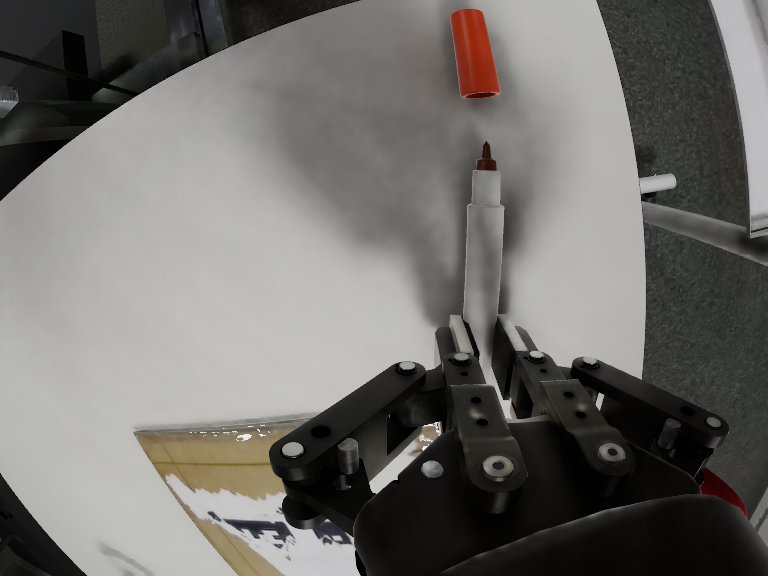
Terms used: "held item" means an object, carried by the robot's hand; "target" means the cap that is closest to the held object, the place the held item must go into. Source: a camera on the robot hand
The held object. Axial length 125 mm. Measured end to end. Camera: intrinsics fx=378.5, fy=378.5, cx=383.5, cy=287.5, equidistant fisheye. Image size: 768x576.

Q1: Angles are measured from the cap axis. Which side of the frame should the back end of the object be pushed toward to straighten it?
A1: Right
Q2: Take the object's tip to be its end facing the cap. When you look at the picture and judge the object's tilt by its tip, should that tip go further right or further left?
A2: The tip should go further left.
